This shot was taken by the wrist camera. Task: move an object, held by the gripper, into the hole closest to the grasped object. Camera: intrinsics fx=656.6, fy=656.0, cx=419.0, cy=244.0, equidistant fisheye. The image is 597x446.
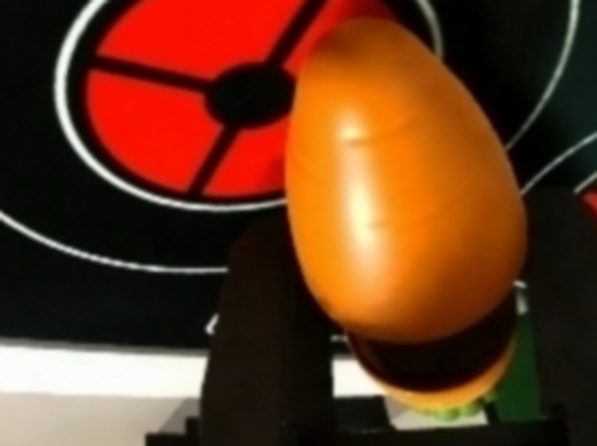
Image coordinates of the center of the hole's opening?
[428, 309]
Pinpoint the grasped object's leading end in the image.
[432, 297]
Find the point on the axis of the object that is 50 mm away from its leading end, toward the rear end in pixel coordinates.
[382, 129]
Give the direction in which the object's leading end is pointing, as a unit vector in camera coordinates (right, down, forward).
[0.15, 0.51, 0.85]
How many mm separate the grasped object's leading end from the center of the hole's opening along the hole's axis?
9.9 mm
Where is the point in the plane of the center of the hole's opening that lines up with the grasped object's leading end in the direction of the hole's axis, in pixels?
[439, 315]
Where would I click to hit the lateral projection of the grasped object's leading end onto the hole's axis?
[421, 290]
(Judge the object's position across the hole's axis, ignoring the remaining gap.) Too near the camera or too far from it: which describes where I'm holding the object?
Too near the camera.
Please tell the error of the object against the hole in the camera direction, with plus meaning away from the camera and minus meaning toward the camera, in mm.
-2.3 mm
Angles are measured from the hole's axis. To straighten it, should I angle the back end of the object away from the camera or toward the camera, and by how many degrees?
Toward the camera, 3 degrees
